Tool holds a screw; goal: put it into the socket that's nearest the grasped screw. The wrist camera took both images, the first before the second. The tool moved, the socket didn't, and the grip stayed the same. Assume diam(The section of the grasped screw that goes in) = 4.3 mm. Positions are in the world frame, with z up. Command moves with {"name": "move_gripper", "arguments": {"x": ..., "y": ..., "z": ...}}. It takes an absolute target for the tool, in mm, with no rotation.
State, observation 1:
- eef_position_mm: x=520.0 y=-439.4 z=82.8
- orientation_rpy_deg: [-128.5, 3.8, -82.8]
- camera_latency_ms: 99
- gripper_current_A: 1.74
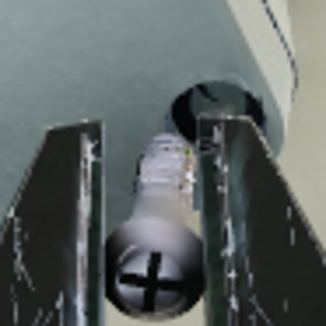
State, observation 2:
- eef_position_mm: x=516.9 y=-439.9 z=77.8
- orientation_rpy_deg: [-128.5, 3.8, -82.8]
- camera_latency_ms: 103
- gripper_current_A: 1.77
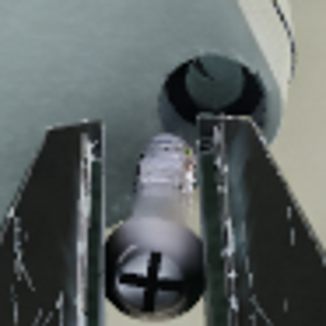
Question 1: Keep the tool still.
{"name": "move_gripper", "arguments": {"x": 516.9, "y": -439.9, "z": 77.8}}
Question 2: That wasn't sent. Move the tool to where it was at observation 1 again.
{"name": "move_gripper", "arguments": {"x": 520.0, "y": -439.4, "z": 82.8}}
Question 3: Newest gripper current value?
1.77 A
